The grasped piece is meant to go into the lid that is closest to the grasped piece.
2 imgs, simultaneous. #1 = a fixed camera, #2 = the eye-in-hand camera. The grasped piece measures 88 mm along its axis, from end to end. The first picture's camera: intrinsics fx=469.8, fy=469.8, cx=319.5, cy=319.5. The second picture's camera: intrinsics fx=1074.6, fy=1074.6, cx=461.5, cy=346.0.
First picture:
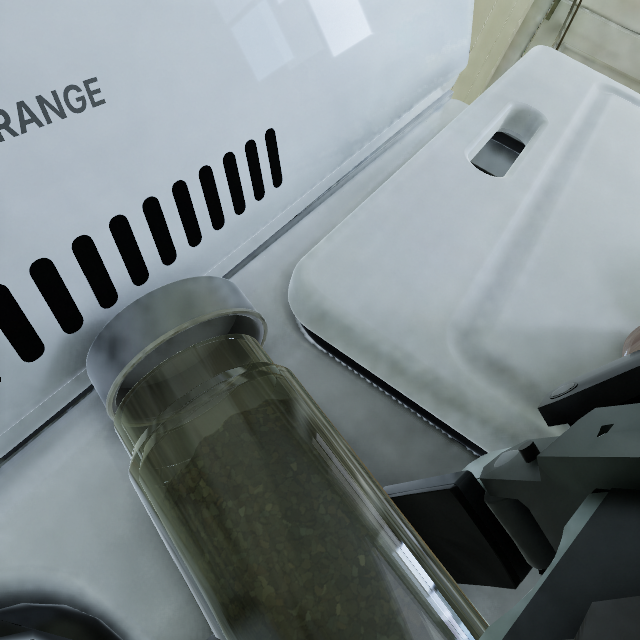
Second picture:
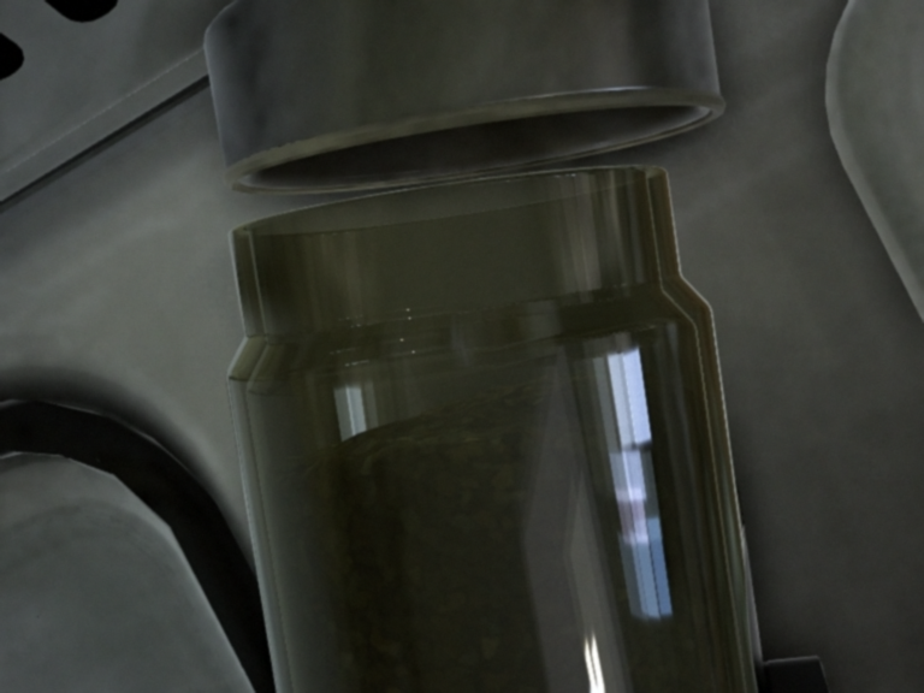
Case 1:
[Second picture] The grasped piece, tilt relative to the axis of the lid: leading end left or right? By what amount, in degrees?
0 degrees

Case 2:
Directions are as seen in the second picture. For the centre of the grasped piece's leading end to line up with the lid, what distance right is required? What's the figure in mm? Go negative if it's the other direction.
+2.9

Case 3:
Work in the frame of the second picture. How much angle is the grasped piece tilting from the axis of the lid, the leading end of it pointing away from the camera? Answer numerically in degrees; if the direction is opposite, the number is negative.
+1
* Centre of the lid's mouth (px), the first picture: (194, 371)
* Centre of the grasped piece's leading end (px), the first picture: (192, 387)
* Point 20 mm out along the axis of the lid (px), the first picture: (235, 432)
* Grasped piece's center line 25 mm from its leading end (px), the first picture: (245, 467)
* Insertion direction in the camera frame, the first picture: [-0.60, -0.71, 0.36]
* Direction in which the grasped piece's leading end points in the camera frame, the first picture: [-0.60, -0.70, 0.38]
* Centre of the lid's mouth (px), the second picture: (471, 152)
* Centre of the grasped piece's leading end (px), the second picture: (446, 201)
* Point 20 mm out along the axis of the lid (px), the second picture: (503, 366)
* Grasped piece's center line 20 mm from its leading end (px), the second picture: (478, 413)
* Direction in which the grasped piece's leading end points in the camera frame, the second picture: [-0.15, -0.99, -0.06]
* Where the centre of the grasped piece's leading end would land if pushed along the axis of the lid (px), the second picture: (440, 157)
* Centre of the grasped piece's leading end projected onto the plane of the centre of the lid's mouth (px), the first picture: (184, 375)

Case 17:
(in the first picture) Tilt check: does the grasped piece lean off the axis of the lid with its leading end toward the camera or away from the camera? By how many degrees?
Away, 1 degree
